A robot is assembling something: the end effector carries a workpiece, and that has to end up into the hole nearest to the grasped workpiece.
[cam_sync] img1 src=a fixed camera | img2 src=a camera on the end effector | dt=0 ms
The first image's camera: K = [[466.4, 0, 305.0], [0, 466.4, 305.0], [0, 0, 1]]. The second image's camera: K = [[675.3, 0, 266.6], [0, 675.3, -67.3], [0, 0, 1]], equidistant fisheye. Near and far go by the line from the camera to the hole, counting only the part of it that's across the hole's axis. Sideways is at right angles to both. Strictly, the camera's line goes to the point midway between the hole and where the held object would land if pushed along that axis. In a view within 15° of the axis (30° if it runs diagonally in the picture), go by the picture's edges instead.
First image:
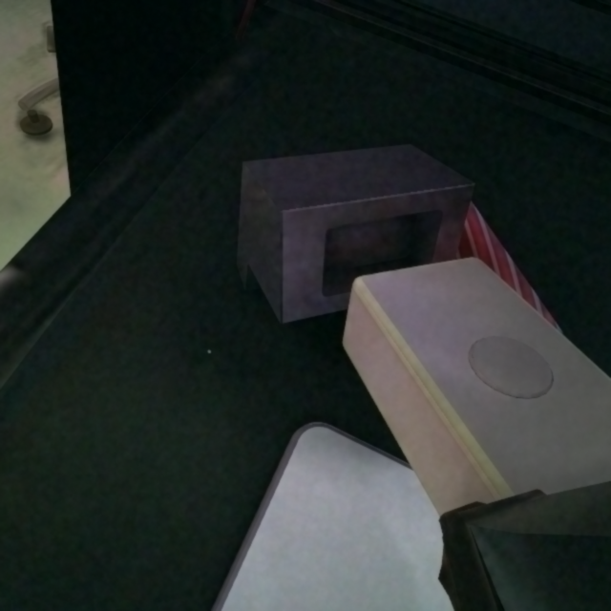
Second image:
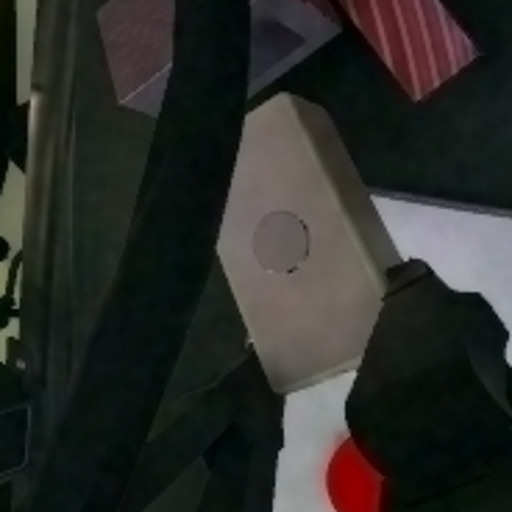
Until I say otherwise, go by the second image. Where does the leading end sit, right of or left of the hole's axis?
left
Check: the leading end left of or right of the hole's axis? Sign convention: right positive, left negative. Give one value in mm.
-2.6
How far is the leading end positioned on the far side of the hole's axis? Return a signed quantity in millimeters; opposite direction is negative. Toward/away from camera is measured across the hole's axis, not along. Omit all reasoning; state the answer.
2.6
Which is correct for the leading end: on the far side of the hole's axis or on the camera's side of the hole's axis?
far side
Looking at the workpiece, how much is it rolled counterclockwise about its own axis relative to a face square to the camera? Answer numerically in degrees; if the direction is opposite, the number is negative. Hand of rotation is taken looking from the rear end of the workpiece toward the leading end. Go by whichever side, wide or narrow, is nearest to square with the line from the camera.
25
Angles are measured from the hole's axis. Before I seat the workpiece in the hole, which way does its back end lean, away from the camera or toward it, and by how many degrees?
Away from the camera, by 4 degrees.
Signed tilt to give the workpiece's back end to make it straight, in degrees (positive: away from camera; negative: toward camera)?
-4°
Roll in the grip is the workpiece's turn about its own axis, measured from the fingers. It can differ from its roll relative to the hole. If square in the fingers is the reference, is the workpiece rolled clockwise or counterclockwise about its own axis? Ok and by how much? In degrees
clockwise, 1°
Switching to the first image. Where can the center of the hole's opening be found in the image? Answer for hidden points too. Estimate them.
(382, 253)
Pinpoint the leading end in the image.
(407, 297)
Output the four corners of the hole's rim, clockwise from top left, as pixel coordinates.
(326, 227), (444, 208), (428, 275), (321, 297)
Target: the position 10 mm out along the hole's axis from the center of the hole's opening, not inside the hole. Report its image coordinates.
(399, 271)
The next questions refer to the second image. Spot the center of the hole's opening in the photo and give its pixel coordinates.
(237, 64)
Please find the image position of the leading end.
(253, 128)
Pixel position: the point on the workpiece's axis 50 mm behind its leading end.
(323, 293)
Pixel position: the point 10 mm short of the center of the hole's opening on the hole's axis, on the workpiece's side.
(248, 91)
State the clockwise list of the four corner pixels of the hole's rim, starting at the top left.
(164, 88), (264, 12), (308, 40), (214, 108)
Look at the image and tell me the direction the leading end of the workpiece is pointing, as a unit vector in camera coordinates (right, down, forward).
[-0.35, -0.70, 0.62]
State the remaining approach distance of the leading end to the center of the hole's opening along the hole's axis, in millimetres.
20.3 mm
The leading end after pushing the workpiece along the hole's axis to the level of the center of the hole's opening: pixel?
(230, 72)
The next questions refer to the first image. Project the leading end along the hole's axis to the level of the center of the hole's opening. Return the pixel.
(371, 259)
